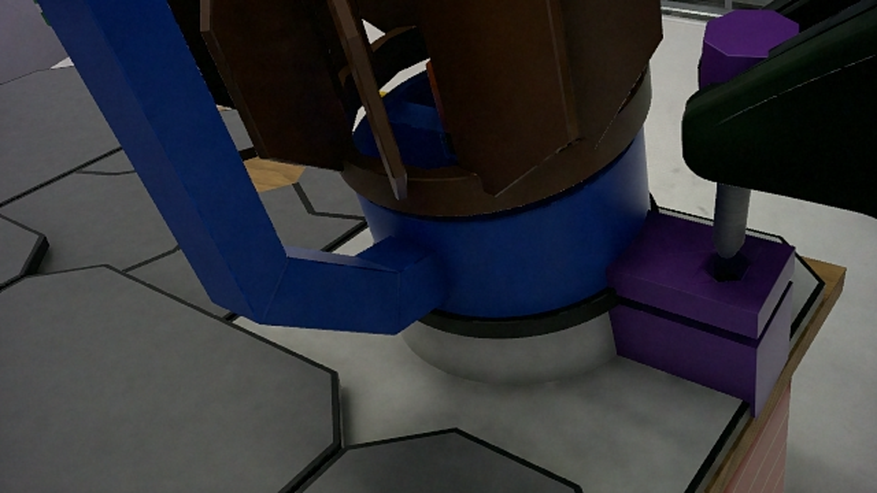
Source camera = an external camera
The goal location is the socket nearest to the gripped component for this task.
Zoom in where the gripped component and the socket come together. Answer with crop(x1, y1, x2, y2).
crop(650, 180, 790, 320)
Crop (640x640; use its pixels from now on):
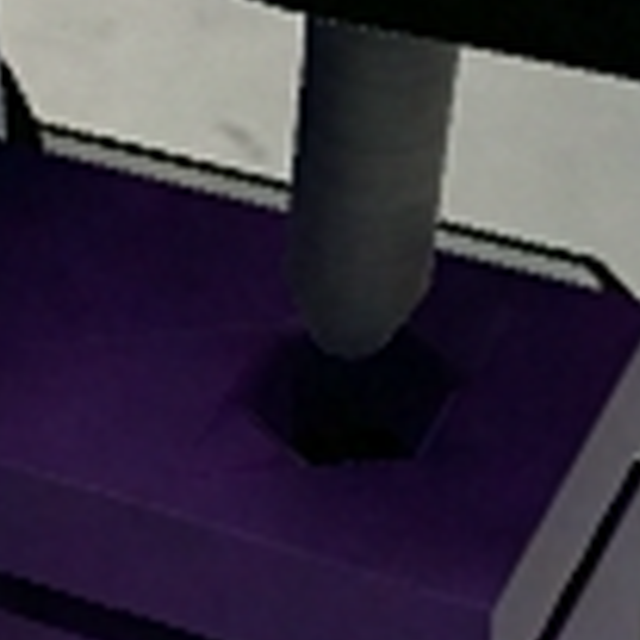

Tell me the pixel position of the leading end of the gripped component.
(348, 336)

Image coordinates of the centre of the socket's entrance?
(350, 387)

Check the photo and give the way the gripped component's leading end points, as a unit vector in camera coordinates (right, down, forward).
[0.15, 0.71, 0.68]

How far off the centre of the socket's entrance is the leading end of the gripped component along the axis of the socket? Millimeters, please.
3.3 mm

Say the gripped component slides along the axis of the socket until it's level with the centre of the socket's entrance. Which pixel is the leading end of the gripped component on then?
(349, 390)

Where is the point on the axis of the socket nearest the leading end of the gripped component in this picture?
(349, 333)

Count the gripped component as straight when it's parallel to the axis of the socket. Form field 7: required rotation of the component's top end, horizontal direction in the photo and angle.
Left, 5°
